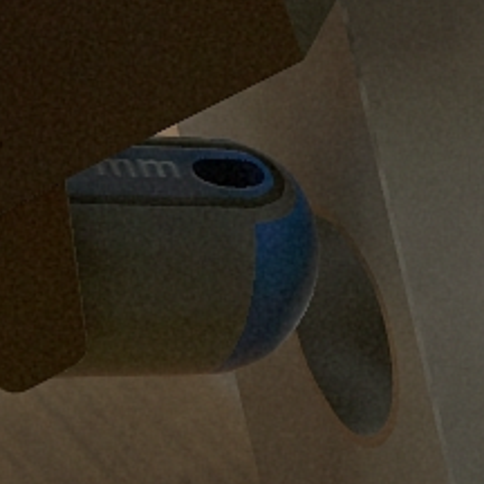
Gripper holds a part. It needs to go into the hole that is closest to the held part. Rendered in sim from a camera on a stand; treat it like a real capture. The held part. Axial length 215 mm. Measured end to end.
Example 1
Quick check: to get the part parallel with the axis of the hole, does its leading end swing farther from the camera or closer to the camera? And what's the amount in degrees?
Closer, 9°
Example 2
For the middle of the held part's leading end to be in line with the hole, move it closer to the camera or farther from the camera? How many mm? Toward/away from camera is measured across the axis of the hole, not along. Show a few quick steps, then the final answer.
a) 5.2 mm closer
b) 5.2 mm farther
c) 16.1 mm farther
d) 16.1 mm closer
Leading end at (298, 257), hole at (337, 326)
Gap along the axis ≈ 5.3 mm
Pushed straight in, it lands at (329, 248)
Its miss has a component of 13.4 px closer to the camera
Scale that way ≈ 2.56 px/mm
Offset = 13.4 / 2.56 = 5.2 mm
Answer: b
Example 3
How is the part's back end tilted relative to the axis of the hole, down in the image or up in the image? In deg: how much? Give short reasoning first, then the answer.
Leading end at (298, 257)
20 mm back along its center line: (175, 255)
If it were straight, that would be at (172, 291)
The difference has a component of 32.9 px up in the image
At about 7.01 px/mm, that's 32.9 / 7.01 = 4.7 mm
Its back end leans asin(4.7 / 20) = 14° that way, so its leading end points down in the image
Answer: Up, 14°
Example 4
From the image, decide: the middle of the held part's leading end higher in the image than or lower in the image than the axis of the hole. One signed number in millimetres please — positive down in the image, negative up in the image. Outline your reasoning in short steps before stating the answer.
Leading end at (298, 257), hole at (337, 326)
Gap along the axis ≈ 5.3 mm
Pushed straight in, it lands at (329, 248)
Its miss has a component of 76.9 px up in the image
Scale that way ≈ 6.63 px/mm
Offset = 76.9 / 6.63 = 11.6 mm
Answer: -11.6
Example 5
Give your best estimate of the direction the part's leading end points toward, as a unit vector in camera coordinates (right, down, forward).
[0.83, 0.05, 0.56]
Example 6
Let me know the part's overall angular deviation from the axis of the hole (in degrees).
16°
